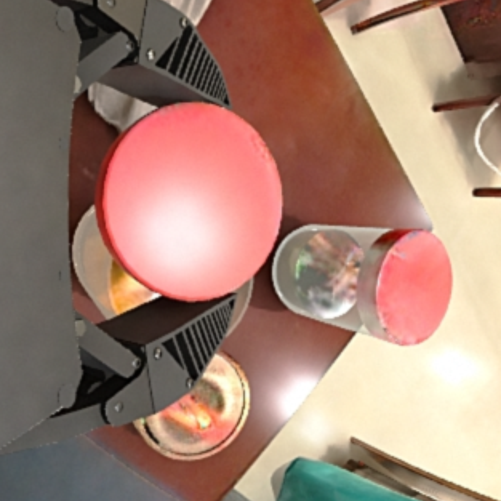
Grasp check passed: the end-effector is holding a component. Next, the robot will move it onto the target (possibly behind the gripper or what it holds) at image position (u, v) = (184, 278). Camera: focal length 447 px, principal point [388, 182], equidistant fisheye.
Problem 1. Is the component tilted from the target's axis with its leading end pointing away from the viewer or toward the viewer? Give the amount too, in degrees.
0°
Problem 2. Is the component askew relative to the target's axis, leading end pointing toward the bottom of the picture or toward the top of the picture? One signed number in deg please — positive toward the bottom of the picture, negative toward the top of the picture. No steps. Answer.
0
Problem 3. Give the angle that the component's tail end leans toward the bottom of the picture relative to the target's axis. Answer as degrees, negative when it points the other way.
0
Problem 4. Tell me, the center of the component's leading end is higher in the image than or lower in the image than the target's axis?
higher
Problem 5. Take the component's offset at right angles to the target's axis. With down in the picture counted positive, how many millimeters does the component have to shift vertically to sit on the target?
29.5 mm
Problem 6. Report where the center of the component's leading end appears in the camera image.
[185, 201]
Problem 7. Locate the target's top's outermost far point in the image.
[252, 289]
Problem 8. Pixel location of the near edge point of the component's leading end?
[97, 176]
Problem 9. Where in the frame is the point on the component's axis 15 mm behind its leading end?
[199, 201]
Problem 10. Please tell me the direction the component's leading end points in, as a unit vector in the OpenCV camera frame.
[-0.72, 0.03, 0.69]
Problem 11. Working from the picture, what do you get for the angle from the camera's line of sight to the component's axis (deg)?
20°
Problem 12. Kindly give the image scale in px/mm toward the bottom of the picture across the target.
2.5
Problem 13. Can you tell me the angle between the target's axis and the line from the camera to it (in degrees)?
22°
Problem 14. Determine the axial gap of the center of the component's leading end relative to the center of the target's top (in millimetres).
4.6 mm
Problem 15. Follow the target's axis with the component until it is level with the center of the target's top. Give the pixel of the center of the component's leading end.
[181, 201]
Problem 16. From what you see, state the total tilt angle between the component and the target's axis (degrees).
0°
